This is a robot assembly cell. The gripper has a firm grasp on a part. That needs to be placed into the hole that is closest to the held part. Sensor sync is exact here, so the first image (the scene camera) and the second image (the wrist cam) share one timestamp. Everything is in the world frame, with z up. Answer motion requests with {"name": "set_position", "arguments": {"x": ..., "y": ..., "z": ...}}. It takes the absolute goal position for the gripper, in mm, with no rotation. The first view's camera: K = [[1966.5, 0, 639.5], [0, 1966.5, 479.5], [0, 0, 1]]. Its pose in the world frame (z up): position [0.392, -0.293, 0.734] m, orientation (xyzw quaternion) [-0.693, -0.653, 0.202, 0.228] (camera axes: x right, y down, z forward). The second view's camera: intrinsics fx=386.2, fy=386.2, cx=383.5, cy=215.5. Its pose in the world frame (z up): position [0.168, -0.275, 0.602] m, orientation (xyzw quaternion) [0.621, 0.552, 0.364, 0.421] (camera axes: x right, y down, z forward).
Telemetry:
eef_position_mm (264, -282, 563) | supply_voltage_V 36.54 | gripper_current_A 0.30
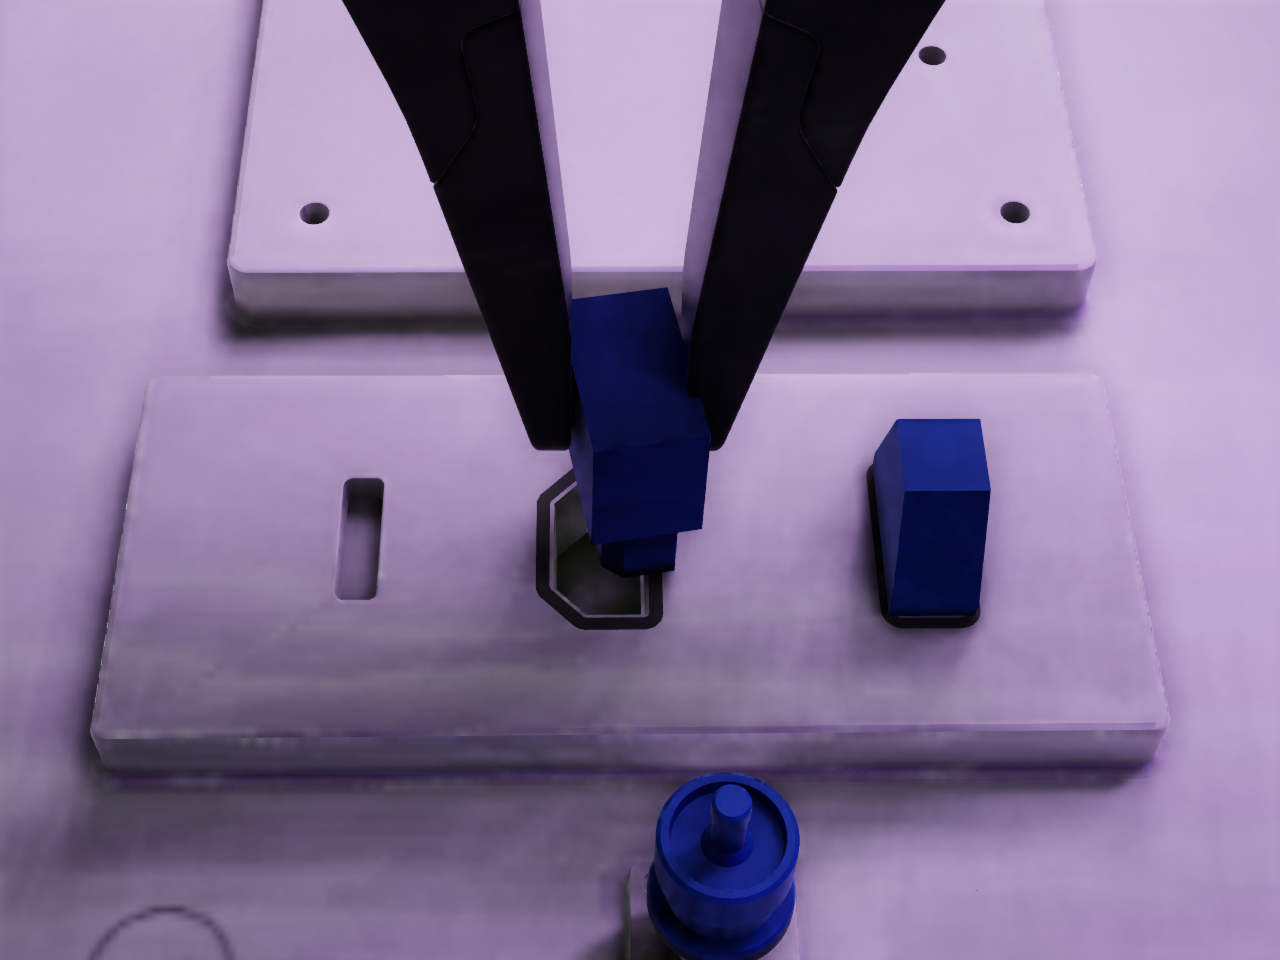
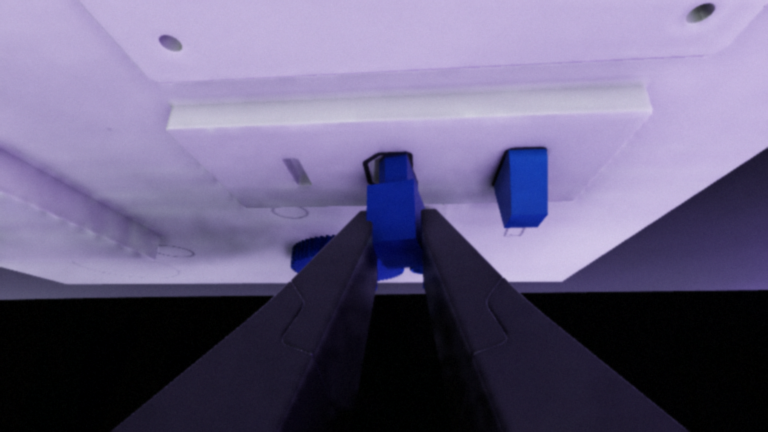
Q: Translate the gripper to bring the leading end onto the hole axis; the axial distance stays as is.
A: {"name": "set_position", "arguments": {"x": 267, "y": -285, "z": 563}}
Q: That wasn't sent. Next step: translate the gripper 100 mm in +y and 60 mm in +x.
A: {"name": "set_position", "arguments": {"x": 324, "y": -182, "z": 563}}
